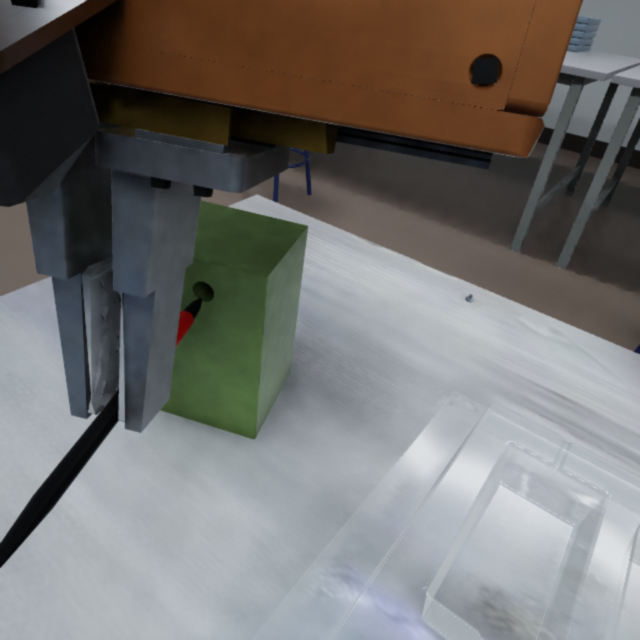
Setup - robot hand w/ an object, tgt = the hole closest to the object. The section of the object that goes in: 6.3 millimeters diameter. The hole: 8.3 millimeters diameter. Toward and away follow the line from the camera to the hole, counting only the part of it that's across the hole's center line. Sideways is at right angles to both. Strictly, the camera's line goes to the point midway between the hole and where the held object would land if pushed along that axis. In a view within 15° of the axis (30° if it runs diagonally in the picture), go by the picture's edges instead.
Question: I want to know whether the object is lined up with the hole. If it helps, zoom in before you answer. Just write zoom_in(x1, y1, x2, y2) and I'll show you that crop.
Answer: zoom_in(150, 260, 250, 360)
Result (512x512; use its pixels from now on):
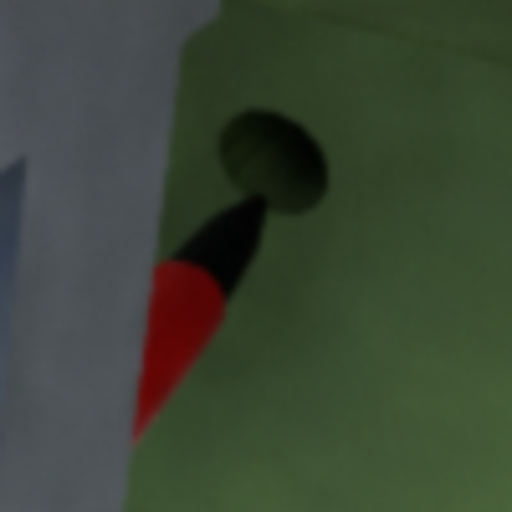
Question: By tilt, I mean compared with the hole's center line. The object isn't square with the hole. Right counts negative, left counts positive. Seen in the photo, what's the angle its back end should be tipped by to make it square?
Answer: 4°
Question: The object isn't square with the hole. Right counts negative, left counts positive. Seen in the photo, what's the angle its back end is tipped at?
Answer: -4°
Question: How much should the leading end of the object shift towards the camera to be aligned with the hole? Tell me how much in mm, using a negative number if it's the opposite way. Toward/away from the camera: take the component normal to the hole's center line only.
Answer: +2
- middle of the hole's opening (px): (273, 162)
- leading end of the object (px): (260, 200)
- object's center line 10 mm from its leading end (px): (200, 277)
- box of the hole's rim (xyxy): [219, 110, 328, 214]
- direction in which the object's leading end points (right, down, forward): [0.20, -0.54, 0.82]
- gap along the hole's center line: 2 mm
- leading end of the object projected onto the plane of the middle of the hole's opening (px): (271, 189)
